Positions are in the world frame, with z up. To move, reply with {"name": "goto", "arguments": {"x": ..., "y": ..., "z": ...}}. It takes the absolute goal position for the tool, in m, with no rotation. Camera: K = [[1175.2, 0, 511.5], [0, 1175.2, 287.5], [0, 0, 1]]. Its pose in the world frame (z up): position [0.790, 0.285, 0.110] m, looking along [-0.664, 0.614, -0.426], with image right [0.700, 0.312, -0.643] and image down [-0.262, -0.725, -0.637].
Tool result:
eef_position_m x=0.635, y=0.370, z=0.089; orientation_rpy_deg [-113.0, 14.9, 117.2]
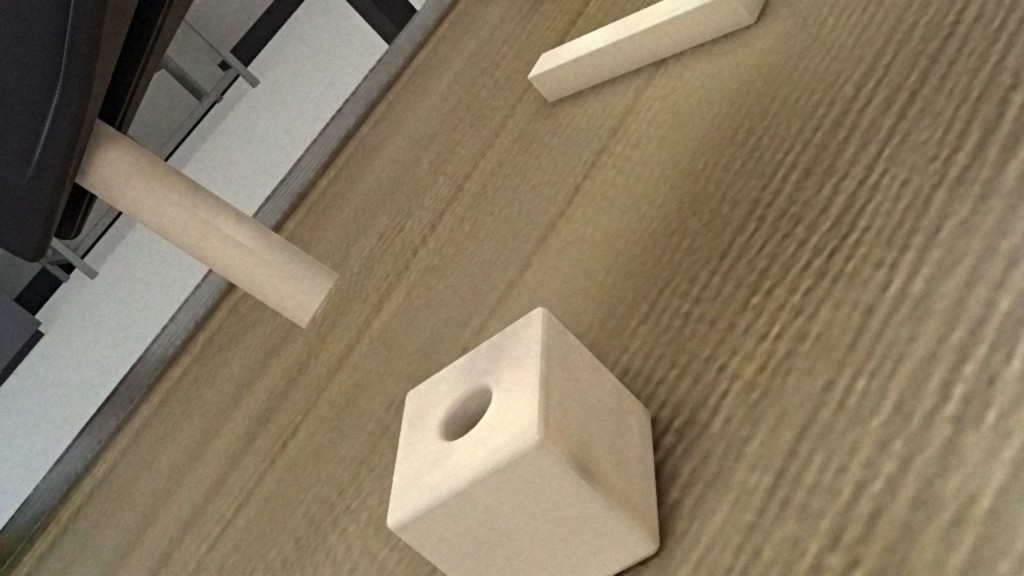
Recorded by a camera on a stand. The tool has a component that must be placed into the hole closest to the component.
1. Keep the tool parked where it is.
{"name": "goto", "arguments": {"x": 0.635, "y": 0.370, "z": 0.089}}
